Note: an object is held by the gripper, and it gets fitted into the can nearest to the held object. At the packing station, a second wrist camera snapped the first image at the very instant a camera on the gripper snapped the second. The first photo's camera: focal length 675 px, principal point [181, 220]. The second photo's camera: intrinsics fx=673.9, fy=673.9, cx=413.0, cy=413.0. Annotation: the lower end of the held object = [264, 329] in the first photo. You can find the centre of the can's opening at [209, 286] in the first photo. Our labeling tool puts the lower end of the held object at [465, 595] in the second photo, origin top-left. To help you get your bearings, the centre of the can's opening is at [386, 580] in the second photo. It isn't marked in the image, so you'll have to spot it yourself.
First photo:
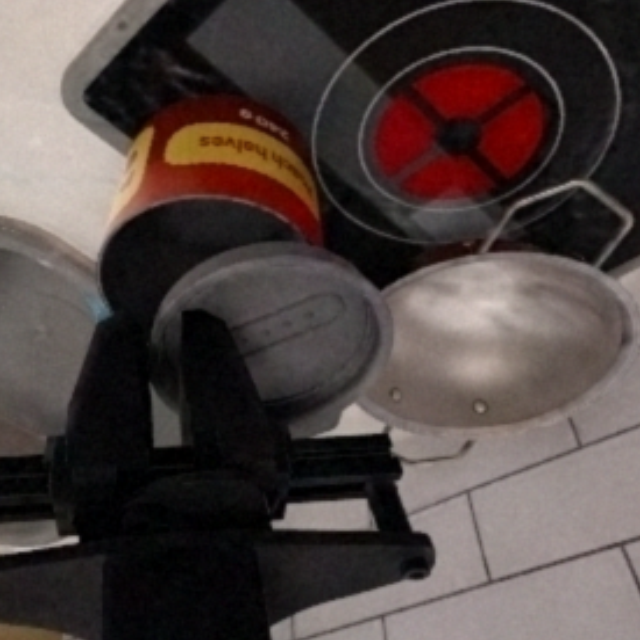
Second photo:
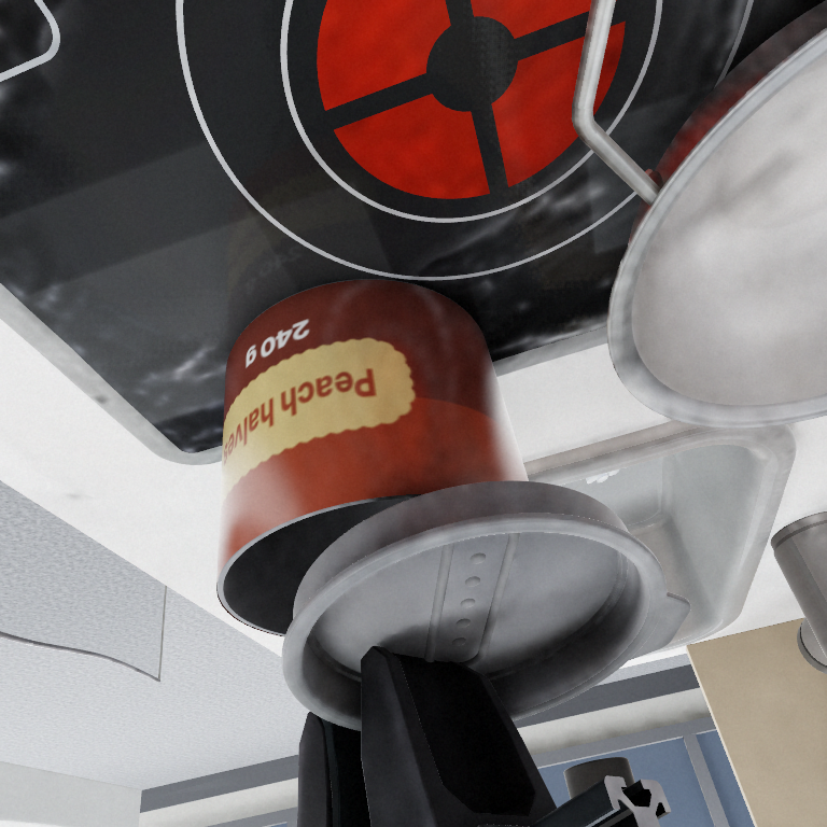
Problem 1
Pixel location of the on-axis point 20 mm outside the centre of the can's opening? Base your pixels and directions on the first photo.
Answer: [205, 340]

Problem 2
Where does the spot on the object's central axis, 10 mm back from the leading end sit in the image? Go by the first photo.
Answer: [270, 355]

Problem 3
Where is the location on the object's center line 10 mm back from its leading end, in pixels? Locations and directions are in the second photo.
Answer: [478, 645]

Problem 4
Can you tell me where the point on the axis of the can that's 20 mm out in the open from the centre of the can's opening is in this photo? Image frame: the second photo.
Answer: [400, 683]

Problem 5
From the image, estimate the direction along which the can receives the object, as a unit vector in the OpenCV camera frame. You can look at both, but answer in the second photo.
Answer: [-0.15, -0.78, 0.60]

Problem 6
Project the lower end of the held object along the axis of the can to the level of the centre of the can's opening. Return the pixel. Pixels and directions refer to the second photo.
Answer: [456, 548]

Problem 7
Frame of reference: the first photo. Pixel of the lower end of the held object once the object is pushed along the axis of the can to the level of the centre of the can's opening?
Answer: [263, 305]

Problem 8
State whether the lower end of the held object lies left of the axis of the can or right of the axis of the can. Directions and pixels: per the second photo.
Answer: right

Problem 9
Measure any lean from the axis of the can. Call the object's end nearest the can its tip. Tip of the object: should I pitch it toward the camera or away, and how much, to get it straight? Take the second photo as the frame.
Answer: Toward, 11°

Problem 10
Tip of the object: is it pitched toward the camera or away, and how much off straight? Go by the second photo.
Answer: Away, 11°

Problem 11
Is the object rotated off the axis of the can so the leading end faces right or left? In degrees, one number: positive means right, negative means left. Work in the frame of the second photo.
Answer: -2

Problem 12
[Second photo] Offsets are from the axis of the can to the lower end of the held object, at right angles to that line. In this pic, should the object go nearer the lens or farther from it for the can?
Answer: Farther

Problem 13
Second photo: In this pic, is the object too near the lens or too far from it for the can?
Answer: Too near

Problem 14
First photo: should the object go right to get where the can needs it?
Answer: no
